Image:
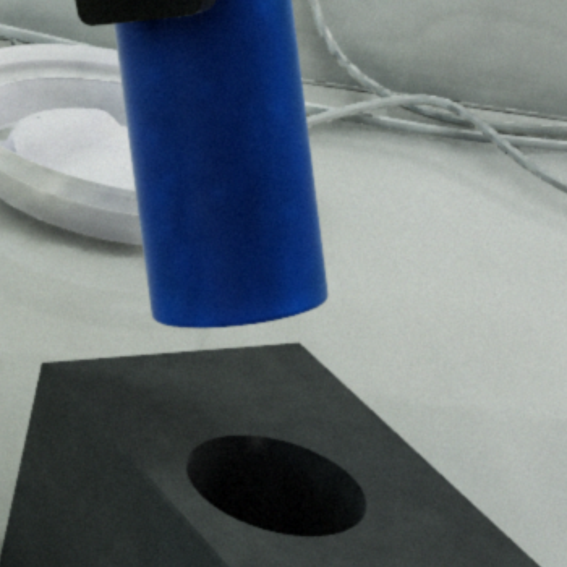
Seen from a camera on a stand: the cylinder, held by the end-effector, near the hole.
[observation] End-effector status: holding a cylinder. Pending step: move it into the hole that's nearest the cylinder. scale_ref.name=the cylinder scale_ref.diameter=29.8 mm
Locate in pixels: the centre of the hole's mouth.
(276, 484)
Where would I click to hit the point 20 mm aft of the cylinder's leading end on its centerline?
(225, 190)
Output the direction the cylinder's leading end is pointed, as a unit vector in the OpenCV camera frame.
[0.13, 0.98, 0.14]
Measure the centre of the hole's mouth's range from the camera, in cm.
39.5 cm
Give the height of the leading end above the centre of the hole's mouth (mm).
23.8
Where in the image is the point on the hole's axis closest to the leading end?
(309, 359)
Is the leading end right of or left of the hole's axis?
left
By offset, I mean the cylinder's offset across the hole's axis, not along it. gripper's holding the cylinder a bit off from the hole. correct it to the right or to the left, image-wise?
to the right
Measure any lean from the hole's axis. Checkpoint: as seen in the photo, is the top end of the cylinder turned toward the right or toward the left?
left
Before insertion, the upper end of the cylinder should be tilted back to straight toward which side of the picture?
Right
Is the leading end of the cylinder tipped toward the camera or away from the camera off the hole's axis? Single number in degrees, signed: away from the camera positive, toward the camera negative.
-12.5
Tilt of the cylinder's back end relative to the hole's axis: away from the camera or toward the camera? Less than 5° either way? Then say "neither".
away
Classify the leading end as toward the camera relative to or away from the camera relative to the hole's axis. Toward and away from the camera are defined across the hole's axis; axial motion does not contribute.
away
